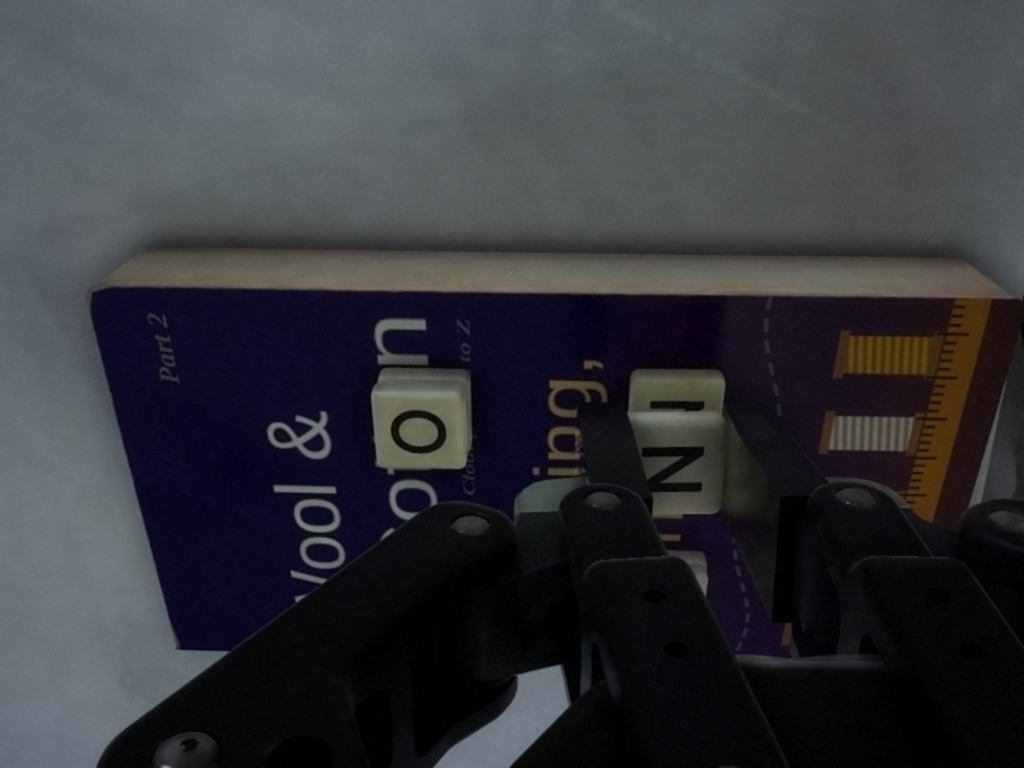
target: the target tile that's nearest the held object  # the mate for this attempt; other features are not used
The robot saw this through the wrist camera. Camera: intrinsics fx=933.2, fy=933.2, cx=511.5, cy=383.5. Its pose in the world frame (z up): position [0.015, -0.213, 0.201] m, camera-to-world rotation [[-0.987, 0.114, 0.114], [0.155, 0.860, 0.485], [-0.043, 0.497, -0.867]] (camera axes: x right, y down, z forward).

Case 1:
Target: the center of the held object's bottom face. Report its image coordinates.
[668, 458]
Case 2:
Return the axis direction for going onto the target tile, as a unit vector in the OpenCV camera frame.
[0.04, -0.50, 0.87]
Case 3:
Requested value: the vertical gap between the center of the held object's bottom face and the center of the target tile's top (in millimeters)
22.7
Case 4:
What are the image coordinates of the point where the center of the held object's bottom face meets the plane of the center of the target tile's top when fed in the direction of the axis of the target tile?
[657, 396]
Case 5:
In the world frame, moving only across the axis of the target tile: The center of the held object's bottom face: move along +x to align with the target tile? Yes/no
no
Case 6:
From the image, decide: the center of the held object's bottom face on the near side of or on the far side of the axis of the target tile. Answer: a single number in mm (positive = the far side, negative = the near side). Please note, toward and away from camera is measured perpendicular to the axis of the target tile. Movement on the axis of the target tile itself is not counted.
-6.2
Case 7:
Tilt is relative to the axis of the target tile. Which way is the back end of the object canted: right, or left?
It's canted right.
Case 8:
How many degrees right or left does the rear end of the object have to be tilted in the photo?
4° left.
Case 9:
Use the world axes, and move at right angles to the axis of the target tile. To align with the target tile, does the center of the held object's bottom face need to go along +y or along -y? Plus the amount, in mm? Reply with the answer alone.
5.9 mm +y
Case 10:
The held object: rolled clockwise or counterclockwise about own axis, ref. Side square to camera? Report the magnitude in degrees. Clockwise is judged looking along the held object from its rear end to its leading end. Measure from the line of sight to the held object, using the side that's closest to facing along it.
20 degrees clockwise
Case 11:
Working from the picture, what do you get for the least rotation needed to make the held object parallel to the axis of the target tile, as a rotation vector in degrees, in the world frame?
[-9, 4, 0]
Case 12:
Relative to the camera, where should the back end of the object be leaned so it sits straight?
Away from the camera
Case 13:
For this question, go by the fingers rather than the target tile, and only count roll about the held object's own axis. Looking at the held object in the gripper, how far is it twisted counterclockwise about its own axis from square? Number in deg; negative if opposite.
1
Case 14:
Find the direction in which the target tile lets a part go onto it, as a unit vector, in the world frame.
[0.00, 0.00, -1.00]
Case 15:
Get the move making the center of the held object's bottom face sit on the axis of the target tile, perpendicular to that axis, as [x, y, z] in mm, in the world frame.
[-3.4, 5.9, 0.0]
